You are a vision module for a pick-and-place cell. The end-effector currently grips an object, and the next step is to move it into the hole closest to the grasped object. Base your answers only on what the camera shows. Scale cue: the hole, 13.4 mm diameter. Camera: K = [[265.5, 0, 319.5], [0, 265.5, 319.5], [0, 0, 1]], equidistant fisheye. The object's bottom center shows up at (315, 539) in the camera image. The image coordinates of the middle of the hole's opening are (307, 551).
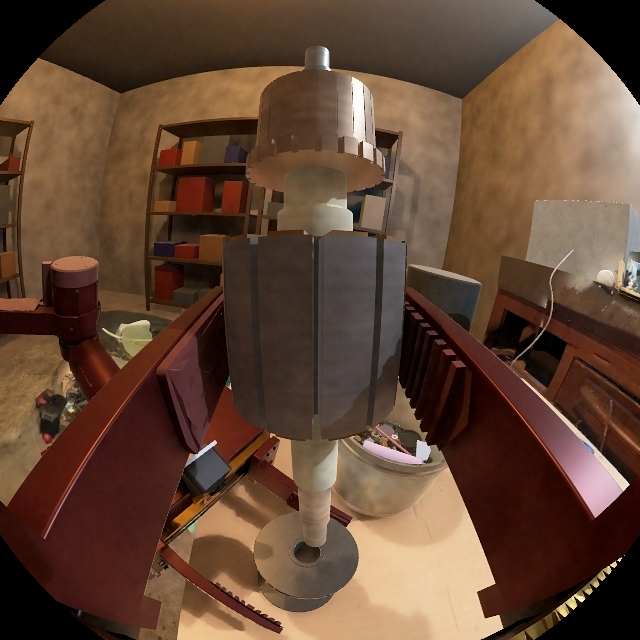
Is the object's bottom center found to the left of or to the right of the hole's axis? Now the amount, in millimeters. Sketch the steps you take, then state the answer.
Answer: Bottom at (315, 539), hole at (307, 551)
Gap along the axis ≈ 24.0 mm
Pushed straight in, it lands at (309, 555)
Its miss has a component of 3.3 px right
Scale that way ≈ 1.93 px/mm
Offset = 3.3 / 1.93 = 1.7 mm
Answer: Right, 1.7 mm
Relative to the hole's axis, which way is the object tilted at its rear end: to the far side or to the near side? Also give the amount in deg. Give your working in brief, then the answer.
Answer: Bottom at (315, 539)
50 mm back along its center line: (314, 466)
If it were straight, that would be at (334, 481)
The difference has a component of 10.4 px to the far side
At about 2.28 px/mm, that's 10.4 / 2.28 = 4.6 mm
Its rear end leans asin(4.6 / 50) = 5° that way, so its bottom points to the near side
Answer: Far side, 5 deg
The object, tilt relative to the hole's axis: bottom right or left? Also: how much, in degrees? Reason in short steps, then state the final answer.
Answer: Bottom at (315, 539)
50 mm back along its center line: (314, 466)
If it were straight, that would be at (334, 481)
The difference has a component of 23.5 px left
At about 3.04 px/mm, that's 23.5 / 3.04 = 7.7 mm
Its rear end leans asin(7.7 / 50) = 9° that way, so its bottom points right
Answer: Right, 9 deg
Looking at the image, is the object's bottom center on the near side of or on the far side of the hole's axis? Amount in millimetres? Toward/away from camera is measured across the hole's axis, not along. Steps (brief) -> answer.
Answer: Bottom at (315, 539), hole at (307, 551)
Gap along the axis ≈ 24.0 mm
Pushed straight in, it lands at (309, 555)
Its miss has a component of 2.8 px to the near side
Scale that way ≈ 1.61 px/mm
Offset = 2.8 / 1.61 = 1.7 mm
Answer: Near side, 1.7 mm
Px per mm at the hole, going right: 1.9
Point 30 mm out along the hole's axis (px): (314, 530)
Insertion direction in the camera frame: [-0.14, 0.93, 0.33]
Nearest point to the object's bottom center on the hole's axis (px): (312, 535)
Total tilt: 10 deg
